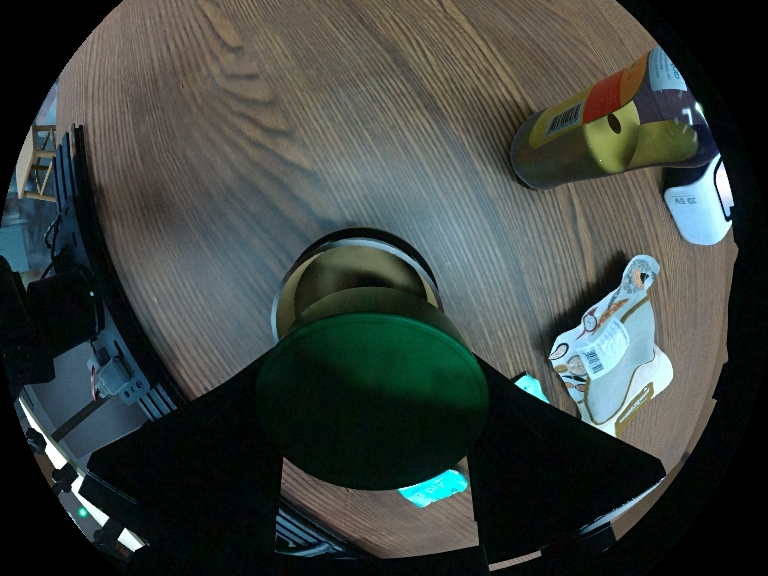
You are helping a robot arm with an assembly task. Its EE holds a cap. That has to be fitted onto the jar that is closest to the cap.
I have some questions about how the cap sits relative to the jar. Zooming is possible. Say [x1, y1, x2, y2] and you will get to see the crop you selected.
[140, 160, 480, 500]
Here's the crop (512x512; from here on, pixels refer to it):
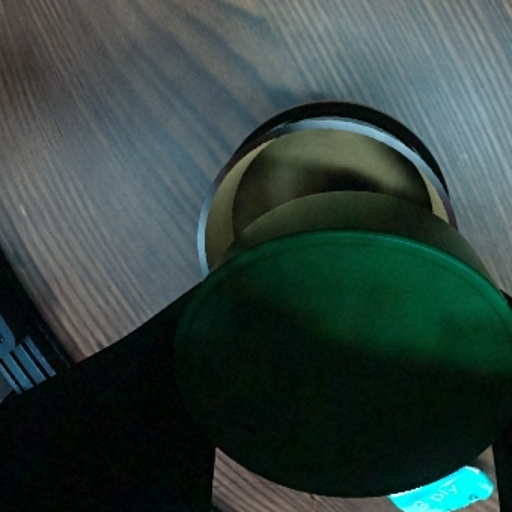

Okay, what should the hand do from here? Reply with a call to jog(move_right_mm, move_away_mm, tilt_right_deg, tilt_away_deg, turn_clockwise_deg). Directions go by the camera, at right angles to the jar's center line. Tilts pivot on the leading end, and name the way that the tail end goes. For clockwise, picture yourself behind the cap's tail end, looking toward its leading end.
jog(-7.0, -17.7, 1, -1, 0)
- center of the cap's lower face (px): (351, 334)
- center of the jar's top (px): (325, 257)
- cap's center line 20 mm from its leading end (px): (348, 391)
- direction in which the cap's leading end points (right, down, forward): [-0.01, -0.23, 0.97]
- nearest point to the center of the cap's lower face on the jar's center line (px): (324, 261)
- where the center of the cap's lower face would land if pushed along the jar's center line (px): (351, 328)
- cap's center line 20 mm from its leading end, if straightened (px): (350, 390)
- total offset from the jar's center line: 19 mm
